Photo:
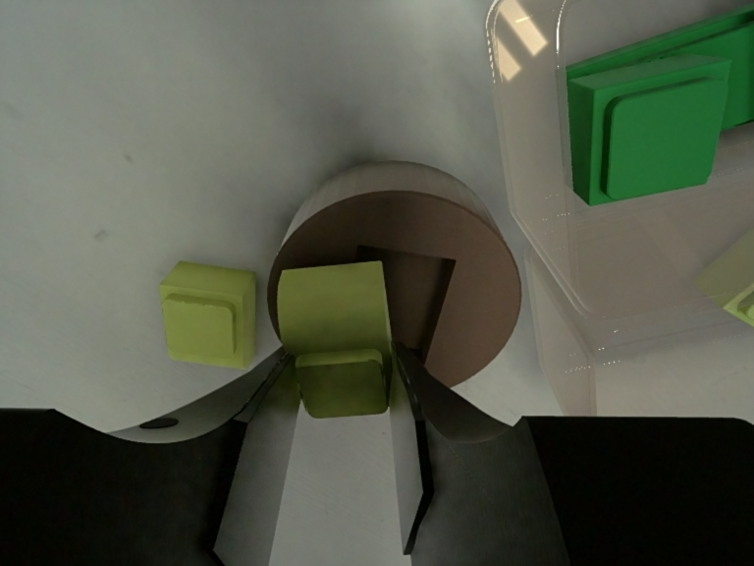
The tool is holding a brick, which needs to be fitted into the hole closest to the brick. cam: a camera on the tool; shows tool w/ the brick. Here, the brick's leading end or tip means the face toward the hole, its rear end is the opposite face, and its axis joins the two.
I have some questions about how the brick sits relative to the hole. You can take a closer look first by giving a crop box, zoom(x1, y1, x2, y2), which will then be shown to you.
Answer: zoom(230, 160, 560, 490)
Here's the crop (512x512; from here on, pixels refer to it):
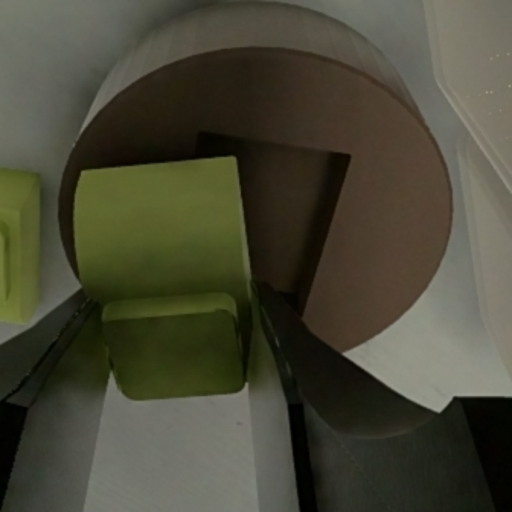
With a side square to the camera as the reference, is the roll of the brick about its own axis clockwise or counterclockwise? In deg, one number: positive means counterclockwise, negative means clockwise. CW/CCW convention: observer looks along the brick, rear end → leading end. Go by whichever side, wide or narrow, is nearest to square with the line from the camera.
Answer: 13
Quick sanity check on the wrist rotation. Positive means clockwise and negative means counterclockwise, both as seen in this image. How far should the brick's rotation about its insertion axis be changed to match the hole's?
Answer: 16°
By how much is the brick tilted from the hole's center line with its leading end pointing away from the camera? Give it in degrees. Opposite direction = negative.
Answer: -4
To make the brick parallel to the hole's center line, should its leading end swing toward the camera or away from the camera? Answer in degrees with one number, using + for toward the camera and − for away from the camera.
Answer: -4
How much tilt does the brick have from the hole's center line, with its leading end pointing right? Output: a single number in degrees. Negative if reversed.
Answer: -1
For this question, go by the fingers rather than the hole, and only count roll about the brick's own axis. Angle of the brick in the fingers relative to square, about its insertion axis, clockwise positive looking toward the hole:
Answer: -8°
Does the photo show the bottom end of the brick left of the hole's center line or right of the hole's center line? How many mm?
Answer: left, 17.3 mm
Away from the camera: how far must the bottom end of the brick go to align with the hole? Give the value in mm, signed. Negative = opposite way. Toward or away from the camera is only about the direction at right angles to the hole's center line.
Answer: -2.5
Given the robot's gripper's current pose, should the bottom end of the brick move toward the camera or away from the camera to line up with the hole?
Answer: toward
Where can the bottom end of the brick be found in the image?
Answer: [176, 250]
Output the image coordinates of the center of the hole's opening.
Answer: [254, 236]
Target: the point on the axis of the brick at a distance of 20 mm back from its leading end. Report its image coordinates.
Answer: [170, 317]
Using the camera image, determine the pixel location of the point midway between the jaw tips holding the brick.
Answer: [180, 271]
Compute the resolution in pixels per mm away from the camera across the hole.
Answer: 3.6
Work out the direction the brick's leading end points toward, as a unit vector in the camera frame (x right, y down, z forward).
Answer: [0.00, -0.60, 0.80]
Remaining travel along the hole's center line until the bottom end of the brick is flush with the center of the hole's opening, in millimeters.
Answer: 3.7 mm
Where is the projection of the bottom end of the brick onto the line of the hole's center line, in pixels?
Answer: [254, 245]
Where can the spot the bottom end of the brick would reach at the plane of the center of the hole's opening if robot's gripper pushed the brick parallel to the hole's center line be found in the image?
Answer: [177, 240]
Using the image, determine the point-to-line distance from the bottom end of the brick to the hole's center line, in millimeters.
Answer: 17.5 mm
